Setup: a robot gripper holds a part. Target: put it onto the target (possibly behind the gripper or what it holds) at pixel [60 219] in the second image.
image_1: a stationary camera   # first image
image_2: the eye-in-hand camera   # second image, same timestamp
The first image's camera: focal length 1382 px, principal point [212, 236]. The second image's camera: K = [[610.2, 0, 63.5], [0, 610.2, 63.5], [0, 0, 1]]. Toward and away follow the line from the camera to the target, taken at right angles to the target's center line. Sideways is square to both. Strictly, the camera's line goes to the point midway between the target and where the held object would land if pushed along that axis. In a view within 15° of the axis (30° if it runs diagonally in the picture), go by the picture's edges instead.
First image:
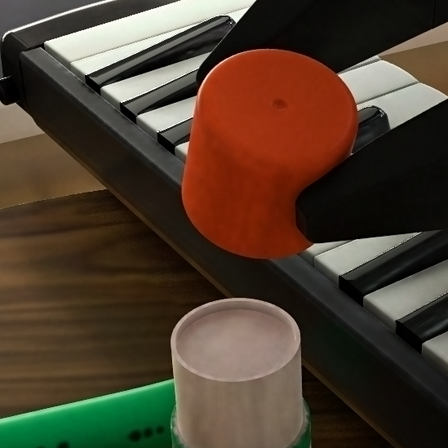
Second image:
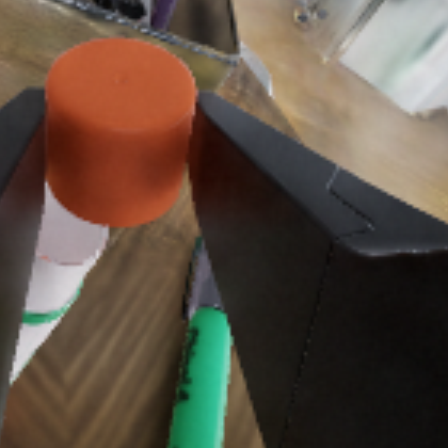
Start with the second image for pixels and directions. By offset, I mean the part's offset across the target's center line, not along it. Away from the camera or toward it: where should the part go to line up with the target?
Away from it
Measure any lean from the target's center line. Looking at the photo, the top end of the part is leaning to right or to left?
left
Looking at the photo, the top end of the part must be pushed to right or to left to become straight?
right
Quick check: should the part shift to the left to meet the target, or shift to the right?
It should shift to the left.
